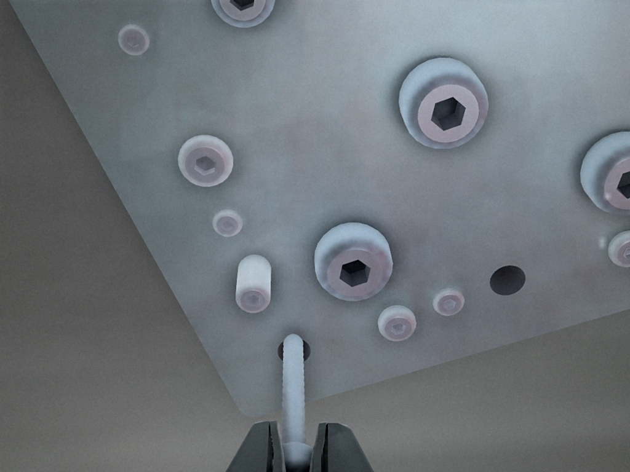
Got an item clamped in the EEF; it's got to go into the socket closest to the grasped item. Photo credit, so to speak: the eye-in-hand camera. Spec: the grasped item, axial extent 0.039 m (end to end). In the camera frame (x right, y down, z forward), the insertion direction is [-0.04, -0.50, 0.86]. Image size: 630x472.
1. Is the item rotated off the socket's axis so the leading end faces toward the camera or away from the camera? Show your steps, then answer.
If it were straight, the item would be seen about 38° from end-on
It's seen about 28° from end-on
Its tail end leans 38 - 28 = 10° toward the camera, so its leading end points away from the camera
=> away
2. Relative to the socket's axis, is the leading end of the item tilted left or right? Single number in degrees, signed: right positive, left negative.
0
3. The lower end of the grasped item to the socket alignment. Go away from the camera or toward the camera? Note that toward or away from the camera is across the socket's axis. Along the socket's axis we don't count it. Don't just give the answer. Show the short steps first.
Leading end at x=293, y=341, socket at x=294, y=351
Gap along the axis ≈ 1.5 mm
Pushed straight in, it lands at x=293, y=335
Its miss has a component of 15.5 px toward the camera
Scale that way ≈ 4.43 px/mm
Offset = 15.5 / 4.43 = 3.5 mm
=> away
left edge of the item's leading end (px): x=283, y=341
